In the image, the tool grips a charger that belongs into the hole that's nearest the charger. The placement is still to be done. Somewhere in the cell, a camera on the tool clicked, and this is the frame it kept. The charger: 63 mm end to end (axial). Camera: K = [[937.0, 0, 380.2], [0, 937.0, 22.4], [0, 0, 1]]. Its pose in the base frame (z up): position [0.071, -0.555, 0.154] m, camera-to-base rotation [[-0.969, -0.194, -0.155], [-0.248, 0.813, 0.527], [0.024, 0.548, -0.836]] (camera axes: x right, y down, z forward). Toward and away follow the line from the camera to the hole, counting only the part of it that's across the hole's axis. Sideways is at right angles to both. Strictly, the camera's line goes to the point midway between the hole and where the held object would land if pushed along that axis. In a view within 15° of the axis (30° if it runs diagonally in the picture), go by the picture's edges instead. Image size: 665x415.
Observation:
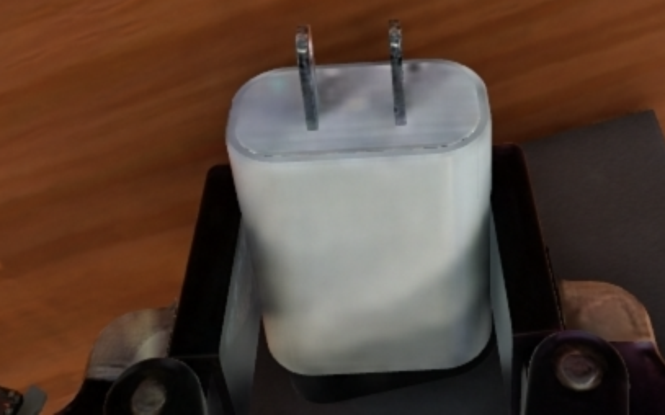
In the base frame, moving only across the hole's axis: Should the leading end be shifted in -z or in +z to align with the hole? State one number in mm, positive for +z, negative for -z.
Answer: -2.8

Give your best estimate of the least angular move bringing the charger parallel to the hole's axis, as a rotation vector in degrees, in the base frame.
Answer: [0, 0, 15]

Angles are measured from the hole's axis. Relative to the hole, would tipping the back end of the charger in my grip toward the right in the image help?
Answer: No

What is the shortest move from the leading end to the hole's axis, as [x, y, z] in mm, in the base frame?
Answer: [0.1, 0.0, -2.8]

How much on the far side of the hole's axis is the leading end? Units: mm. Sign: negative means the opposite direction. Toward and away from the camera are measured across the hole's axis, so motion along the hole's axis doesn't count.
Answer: -2.7

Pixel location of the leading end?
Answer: (379, 317)

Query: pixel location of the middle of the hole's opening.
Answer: (392, 331)

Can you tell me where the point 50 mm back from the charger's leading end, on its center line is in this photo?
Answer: (355, 92)

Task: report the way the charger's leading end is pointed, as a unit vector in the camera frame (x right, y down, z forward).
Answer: [0.07, 0.83, 0.55]

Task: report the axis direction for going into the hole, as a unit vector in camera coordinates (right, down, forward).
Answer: [0.33, 0.79, 0.53]

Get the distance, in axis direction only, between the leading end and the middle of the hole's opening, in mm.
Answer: 7.7 mm

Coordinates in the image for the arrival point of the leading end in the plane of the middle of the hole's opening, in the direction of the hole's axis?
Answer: (393, 344)

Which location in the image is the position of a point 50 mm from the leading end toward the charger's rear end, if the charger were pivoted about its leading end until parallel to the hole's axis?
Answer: (268, 107)

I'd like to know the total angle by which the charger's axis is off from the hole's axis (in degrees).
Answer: 15°
